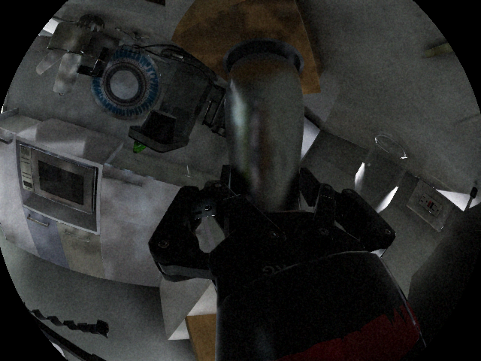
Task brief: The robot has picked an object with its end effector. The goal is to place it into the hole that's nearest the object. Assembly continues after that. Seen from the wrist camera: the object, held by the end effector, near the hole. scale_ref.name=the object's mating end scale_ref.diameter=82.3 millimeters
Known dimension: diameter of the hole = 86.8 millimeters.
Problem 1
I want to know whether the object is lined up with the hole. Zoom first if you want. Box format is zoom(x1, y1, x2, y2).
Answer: zoom(150, 0, 430, 280)
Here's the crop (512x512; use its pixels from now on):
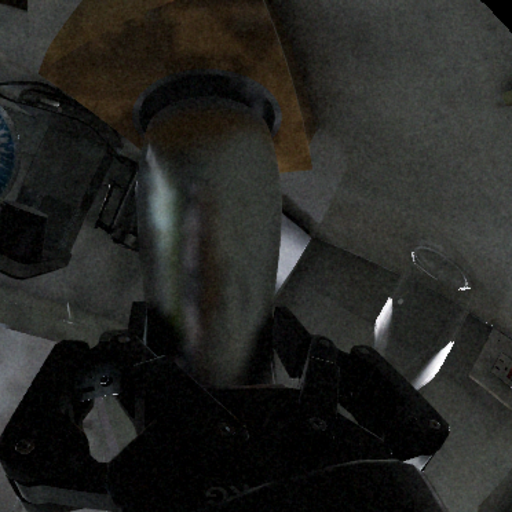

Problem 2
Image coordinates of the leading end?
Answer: (207, 133)

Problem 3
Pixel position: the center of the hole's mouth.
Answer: (207, 121)

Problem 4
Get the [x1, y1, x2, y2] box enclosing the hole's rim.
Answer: [139, 74, 274, 156]

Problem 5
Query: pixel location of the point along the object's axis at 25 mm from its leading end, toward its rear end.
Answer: (208, 164)

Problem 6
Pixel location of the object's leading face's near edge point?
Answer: (206, 94)

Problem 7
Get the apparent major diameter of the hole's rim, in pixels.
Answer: 136

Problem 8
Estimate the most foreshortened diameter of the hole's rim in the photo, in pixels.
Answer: 81

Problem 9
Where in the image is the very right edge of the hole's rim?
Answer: (274, 124)

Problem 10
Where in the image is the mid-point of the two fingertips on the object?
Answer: (208, 315)

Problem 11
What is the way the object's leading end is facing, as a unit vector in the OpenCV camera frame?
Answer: [0.03, -1.00, 0.02]

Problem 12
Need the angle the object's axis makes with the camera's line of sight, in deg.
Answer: 53

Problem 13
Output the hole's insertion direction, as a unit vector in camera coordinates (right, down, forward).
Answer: [0.03, -1.00, 0.03]

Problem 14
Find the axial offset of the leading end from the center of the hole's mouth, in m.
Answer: 0.006

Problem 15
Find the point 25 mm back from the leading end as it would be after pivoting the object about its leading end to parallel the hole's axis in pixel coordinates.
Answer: (208, 164)

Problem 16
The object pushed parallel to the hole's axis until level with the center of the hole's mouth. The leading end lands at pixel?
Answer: (207, 127)

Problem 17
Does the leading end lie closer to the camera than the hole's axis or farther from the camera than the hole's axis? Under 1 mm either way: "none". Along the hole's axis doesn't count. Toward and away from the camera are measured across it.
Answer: farther

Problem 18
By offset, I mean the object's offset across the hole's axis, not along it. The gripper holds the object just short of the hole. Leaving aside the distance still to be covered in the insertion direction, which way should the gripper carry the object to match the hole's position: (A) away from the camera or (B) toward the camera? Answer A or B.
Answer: B
